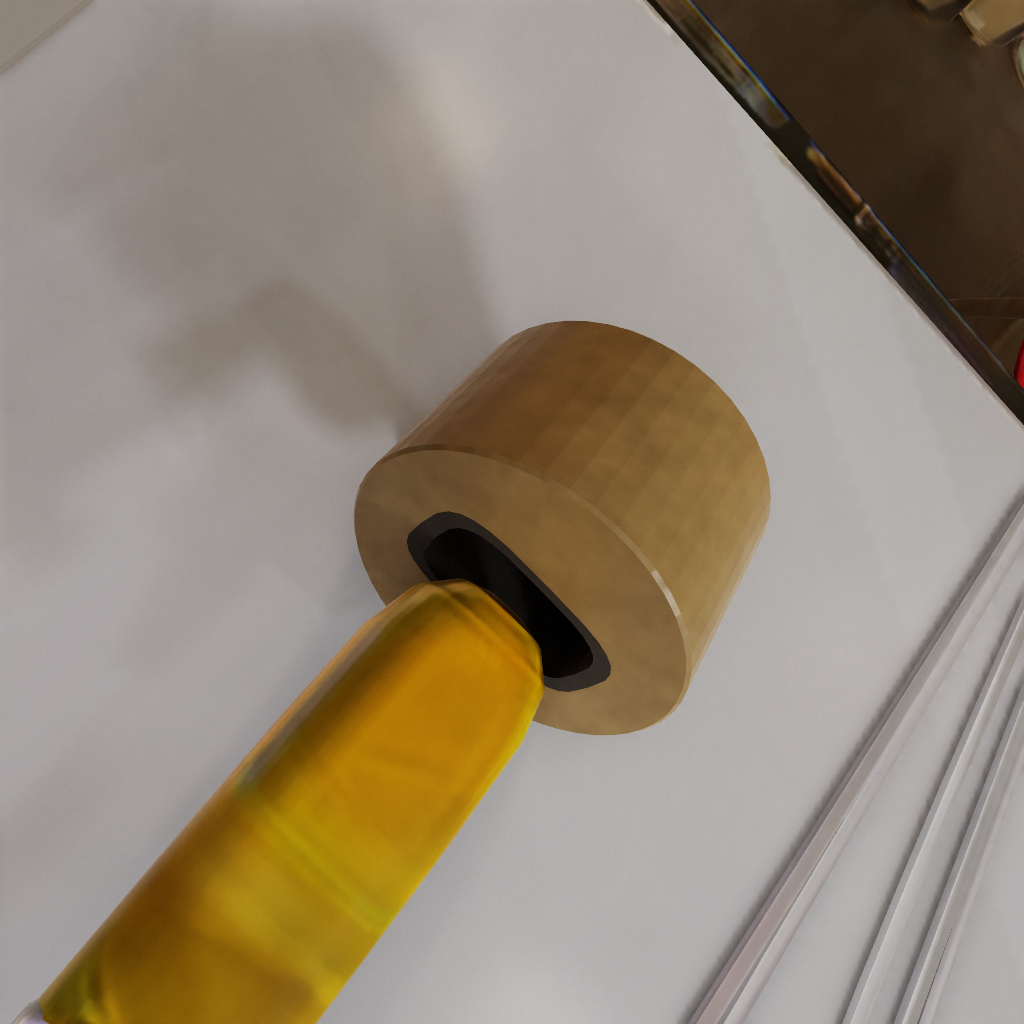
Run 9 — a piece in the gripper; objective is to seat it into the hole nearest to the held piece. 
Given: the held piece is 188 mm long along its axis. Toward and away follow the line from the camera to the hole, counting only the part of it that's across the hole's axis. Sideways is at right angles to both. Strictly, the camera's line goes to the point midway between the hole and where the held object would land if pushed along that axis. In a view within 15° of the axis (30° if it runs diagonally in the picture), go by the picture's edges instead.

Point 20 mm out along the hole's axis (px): (435, 703)
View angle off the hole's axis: 57°
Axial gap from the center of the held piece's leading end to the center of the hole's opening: 1 mm
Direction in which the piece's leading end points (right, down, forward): [0.57, -0.68, 0.46]
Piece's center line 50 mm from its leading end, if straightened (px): (289, 899)
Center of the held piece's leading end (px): (503, 609)
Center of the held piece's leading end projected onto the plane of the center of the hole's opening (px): (504, 606)
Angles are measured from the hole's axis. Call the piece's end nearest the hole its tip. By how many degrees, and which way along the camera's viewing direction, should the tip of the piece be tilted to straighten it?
11° away from the camera
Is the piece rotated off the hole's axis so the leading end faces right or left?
Right
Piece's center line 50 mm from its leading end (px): (276, 898)
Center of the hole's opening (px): (507, 606)
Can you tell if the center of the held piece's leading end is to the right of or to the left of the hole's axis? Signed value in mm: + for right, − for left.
0
